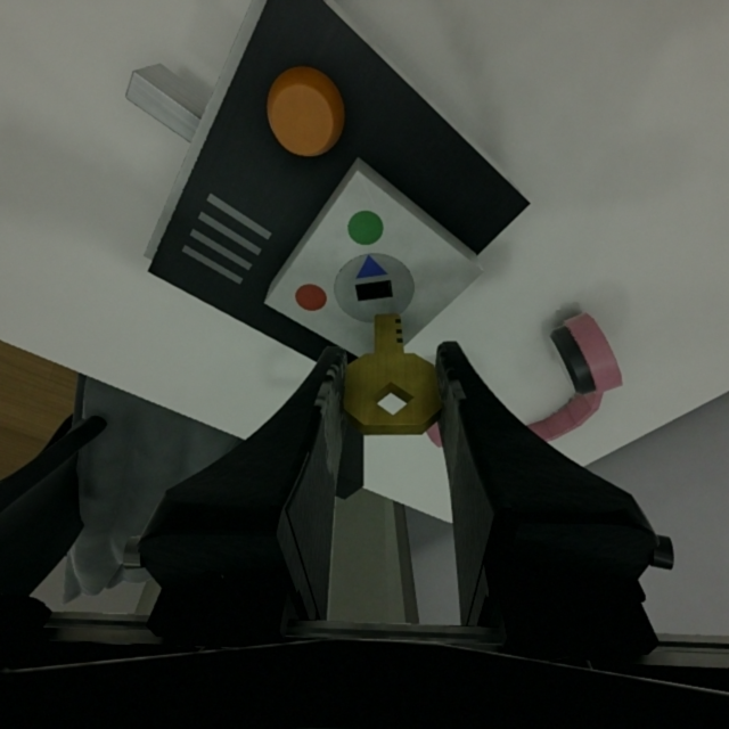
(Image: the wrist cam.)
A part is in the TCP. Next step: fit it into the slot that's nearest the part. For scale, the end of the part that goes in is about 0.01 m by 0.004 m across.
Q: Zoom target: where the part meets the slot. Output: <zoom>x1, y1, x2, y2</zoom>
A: <zoom>310, 260, 460, 410</zoom>
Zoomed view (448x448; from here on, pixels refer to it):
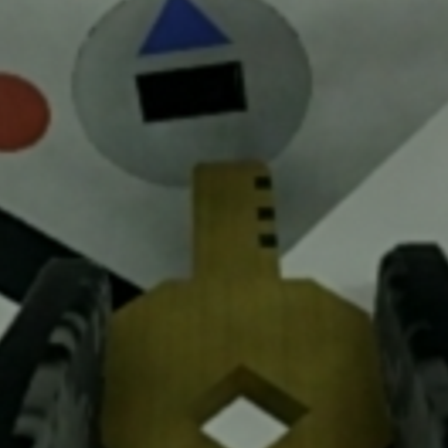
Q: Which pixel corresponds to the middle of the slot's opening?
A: (191, 92)
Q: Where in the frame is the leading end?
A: (229, 166)
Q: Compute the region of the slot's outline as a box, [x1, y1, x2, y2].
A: [140, 65, 242, 119]
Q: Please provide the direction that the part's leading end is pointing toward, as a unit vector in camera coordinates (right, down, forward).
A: [0.01, -0.68, 0.74]
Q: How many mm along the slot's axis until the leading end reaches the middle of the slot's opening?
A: 5.4 mm
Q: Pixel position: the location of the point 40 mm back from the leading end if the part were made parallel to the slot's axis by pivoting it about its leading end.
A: (245, 395)
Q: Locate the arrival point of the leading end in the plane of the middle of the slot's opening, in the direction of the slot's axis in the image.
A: (227, 142)
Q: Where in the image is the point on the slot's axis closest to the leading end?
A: (192, 116)
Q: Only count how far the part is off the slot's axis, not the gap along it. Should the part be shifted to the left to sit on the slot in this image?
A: Yes
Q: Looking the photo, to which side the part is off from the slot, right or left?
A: Right
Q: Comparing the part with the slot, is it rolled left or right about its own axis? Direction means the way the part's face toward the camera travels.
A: right
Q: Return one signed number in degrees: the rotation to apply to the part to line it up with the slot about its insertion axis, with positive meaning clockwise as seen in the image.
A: -7.1
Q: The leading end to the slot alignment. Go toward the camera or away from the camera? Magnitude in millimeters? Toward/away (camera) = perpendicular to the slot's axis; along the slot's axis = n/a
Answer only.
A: toward, 7.7 mm
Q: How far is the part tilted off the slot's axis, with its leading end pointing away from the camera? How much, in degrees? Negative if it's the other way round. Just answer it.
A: -0.5
